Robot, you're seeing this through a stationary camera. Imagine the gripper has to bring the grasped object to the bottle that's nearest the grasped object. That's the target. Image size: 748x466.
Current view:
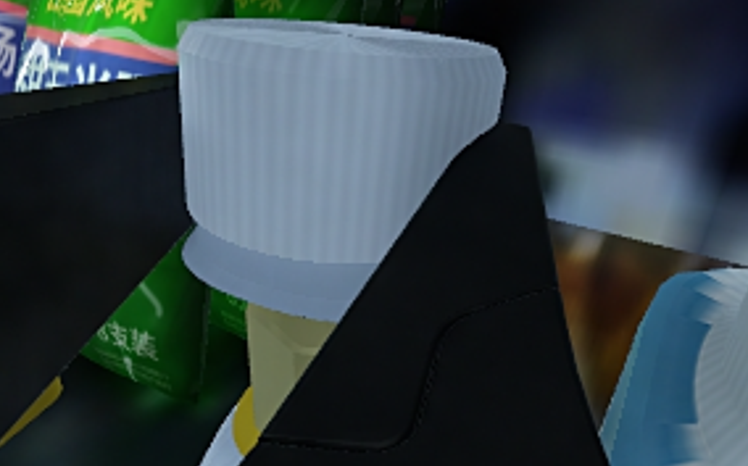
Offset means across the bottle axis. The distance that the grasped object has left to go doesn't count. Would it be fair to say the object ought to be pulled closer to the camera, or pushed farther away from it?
pushed
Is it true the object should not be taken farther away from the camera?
No
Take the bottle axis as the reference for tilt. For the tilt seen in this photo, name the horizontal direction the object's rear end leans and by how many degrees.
Right, 3°
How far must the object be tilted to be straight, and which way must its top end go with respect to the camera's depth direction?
3 degrees, top end toward the camera
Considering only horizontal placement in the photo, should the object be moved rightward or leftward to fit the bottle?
It should be moved rightward.
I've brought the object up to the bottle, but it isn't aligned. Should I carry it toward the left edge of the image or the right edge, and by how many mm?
The right edge, 2.6 mm
